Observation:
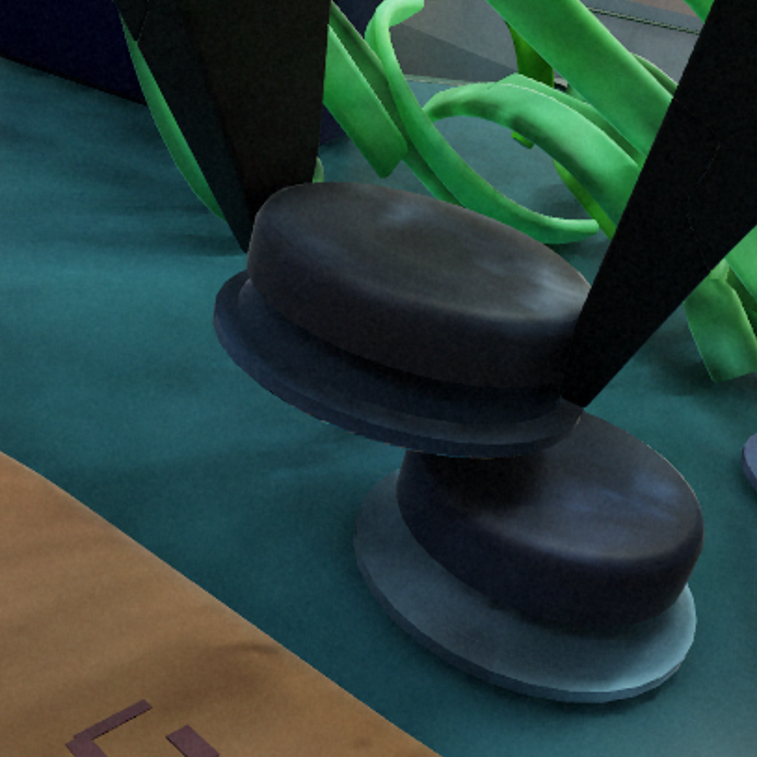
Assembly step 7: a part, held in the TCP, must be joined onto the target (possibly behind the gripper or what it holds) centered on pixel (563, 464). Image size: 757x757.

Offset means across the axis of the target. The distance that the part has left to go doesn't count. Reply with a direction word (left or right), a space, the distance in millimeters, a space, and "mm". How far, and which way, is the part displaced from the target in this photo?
left 28 mm

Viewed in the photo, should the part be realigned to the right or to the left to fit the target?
Right
